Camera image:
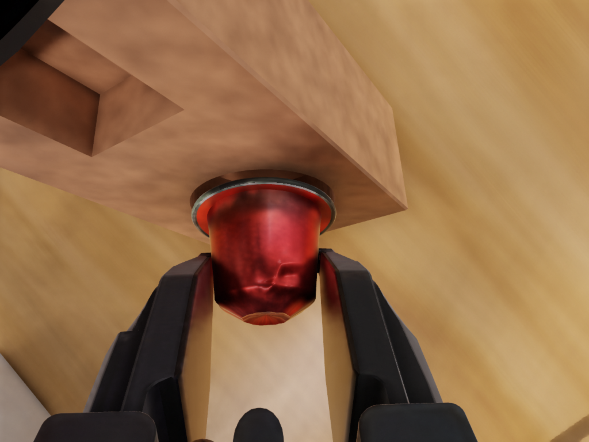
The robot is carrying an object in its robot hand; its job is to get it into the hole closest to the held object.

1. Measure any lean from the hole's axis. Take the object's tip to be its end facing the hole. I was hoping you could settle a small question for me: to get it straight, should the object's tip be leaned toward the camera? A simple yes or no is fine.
Yes
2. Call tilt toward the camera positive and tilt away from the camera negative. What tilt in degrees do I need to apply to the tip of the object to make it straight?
+6°
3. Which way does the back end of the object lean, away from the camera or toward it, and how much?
Toward the camera, 6 degrees.
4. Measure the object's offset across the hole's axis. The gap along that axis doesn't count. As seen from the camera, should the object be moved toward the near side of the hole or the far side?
far
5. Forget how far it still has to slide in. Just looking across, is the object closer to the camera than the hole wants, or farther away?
closer
